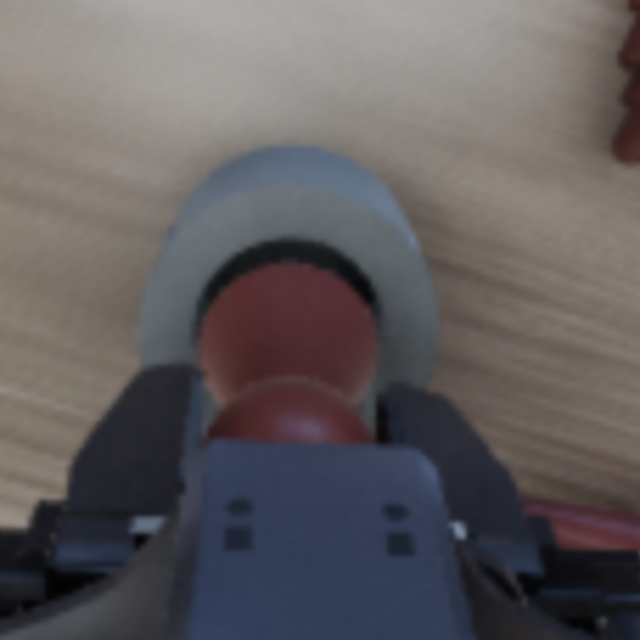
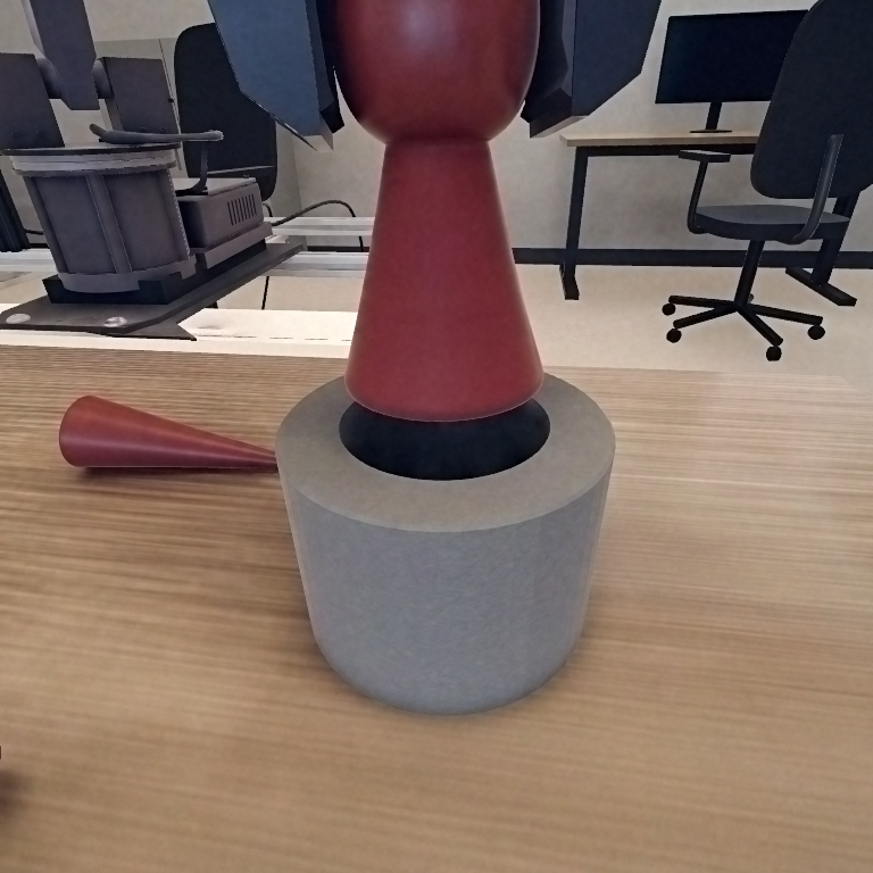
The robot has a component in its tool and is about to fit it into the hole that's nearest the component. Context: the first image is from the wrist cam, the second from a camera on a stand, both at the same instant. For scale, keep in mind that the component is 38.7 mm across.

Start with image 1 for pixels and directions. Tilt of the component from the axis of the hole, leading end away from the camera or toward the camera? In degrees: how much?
3.7 degrees toward
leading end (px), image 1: (288, 344)
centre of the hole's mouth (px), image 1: (289, 332)
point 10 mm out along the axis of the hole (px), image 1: (288, 348)
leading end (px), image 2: (443, 383)
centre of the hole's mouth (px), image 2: (444, 419)
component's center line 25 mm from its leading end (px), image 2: (440, 252)
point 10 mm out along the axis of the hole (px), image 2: (443, 375)
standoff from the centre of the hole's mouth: 8 mm
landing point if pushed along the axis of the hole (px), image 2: (444, 419)
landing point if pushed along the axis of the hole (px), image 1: (288, 331)

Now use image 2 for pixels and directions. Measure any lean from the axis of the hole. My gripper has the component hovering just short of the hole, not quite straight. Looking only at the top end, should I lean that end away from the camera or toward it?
Toward the camera.

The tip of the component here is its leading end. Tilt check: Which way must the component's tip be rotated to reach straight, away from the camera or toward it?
The tip must be rotated 3.7° away from the camera.
